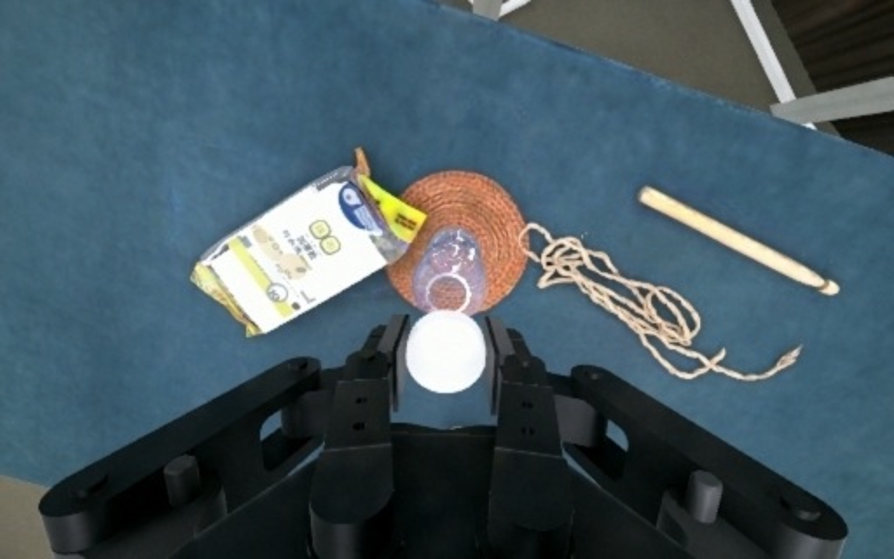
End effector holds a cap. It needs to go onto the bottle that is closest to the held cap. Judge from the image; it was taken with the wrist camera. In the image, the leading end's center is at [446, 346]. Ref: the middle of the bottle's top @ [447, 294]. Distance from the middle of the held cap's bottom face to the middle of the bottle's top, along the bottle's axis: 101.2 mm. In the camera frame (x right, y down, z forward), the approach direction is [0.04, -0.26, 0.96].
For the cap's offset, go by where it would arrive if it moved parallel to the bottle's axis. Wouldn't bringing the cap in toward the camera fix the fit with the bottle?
No

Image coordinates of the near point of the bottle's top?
[450, 272]

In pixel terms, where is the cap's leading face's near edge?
[450, 309]

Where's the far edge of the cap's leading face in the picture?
[442, 380]

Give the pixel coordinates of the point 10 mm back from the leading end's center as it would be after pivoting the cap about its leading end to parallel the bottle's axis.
[445, 357]

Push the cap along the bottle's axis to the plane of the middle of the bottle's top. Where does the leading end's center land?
[452, 280]

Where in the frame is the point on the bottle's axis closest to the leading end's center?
[438, 367]
